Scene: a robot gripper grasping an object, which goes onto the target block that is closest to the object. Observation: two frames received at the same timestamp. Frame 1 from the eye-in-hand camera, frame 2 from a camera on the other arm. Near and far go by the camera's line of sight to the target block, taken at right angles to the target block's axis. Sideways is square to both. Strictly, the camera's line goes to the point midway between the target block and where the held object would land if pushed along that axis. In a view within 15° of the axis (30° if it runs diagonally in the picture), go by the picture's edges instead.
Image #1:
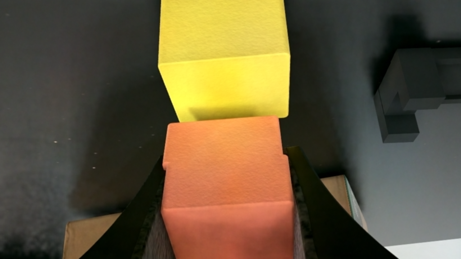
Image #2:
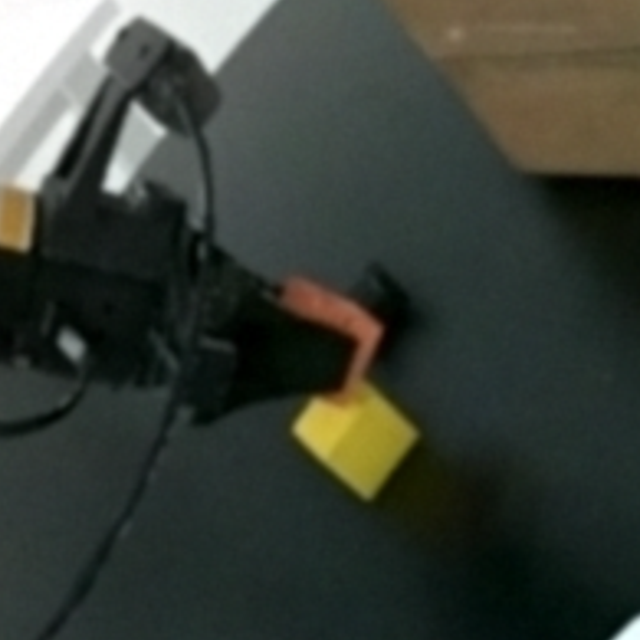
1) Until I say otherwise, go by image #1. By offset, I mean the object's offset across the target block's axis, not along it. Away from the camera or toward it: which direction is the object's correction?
Toward the camera.
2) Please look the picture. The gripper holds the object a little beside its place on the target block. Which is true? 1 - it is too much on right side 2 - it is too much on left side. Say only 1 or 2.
2
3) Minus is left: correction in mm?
1.1 mm
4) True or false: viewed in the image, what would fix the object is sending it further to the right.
True
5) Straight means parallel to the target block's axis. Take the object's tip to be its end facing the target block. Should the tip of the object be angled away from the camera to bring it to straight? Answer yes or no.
no
